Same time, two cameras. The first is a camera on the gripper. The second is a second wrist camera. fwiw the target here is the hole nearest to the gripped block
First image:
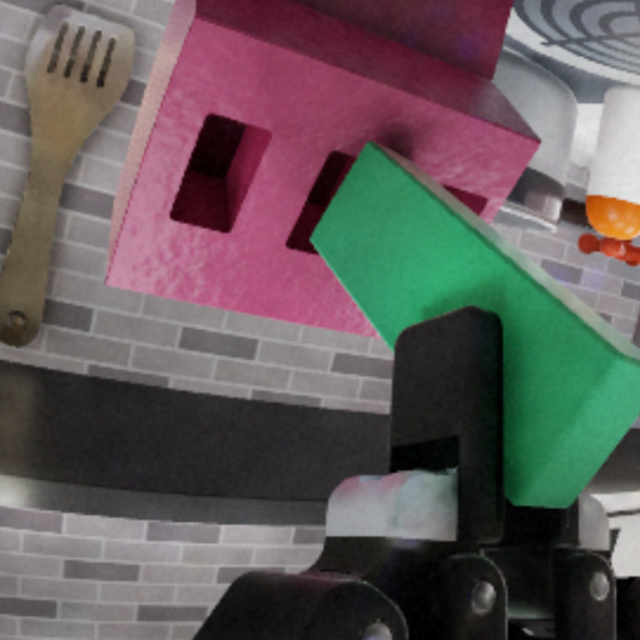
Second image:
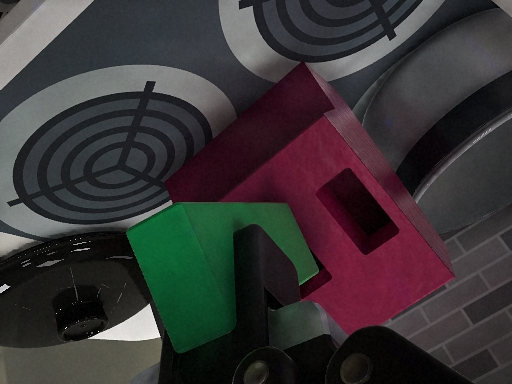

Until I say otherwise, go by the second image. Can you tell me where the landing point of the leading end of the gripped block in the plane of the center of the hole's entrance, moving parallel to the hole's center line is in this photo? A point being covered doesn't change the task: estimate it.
(288, 241)
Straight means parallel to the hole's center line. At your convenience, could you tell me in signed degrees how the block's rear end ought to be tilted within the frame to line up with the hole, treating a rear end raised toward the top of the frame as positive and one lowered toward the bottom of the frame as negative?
-13°
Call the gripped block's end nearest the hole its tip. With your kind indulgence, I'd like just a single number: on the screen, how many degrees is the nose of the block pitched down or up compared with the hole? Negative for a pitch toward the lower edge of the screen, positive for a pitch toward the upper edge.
-13°
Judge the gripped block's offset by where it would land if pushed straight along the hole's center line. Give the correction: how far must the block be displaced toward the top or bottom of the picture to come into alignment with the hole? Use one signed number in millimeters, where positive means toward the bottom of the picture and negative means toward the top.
+7 mm
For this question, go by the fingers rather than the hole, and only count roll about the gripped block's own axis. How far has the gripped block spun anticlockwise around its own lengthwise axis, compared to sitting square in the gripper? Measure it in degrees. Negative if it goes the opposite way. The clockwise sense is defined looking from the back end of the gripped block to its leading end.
-1
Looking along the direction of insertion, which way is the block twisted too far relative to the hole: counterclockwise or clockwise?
clockwise
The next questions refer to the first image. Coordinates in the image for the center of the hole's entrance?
(335, 208)
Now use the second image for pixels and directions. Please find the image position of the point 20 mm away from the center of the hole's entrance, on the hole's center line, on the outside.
(281, 277)
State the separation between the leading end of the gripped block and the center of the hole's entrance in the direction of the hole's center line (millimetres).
4
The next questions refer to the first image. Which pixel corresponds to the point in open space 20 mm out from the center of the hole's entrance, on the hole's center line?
(352, 258)
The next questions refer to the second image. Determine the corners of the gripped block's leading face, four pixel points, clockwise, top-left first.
(253, 218), (287, 201), (321, 271), (285, 287)
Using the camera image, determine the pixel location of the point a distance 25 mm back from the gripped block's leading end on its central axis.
(267, 250)
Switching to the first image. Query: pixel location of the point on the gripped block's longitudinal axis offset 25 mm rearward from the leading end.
(405, 247)
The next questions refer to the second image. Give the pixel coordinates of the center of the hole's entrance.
(292, 258)
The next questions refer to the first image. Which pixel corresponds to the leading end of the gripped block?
(360, 199)
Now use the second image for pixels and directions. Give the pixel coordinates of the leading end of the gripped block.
(286, 244)
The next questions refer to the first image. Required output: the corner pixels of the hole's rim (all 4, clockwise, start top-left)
(331, 149), (390, 167), (340, 260), (283, 247)
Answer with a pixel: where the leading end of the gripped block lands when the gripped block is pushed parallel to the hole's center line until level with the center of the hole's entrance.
(357, 191)
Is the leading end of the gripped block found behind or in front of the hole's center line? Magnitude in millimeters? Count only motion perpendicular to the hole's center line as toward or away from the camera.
3 mm in front
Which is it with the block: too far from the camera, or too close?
Too close to the camera, 3 mm.
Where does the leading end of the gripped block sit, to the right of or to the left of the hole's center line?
right
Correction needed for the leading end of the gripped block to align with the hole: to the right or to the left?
left
